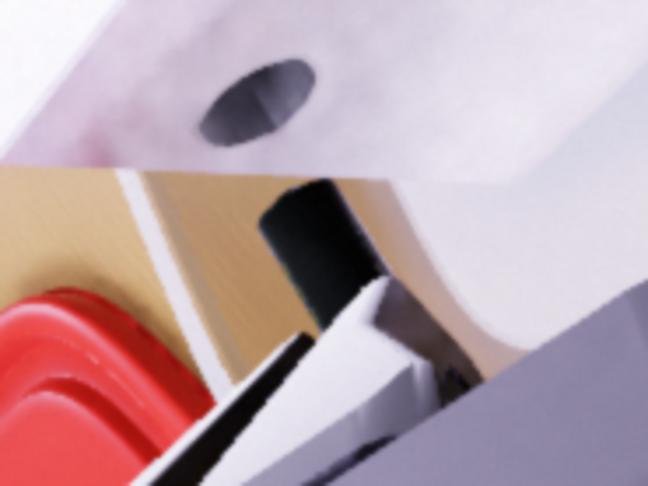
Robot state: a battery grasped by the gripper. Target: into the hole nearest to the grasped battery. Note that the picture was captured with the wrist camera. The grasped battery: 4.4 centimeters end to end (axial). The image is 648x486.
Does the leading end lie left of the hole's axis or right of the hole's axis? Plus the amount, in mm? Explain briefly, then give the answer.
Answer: Leading end at (288, 193), hole at (258, 105)
Gap along the axis ≈ 11.3 mm
Pushed straight in, it lands at (241, 118)
Its miss has a component of 21.2 px left
Scale that way ≈ 8.6 px/mm
Offset = 21.2 / 8.6 = 2.5 mm
Answer: Left, 2.5 mm

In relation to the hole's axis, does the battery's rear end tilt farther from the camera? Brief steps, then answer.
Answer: If it were straight, the battery would be seen about 66° from end-on
It's seen about 73° from end-on
Its rear end leans 73 - 66 = 7° farther from the camera, so its leading end points closer to the camera
Answer: Yes

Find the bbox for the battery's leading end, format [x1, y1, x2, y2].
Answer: [250, 167, 326, 218]

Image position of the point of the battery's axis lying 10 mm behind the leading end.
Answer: (334, 266)

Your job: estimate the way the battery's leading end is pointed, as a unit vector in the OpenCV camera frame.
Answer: [-0.50, -0.80, 0.32]

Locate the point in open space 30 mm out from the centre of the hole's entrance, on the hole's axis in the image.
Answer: (391, 313)
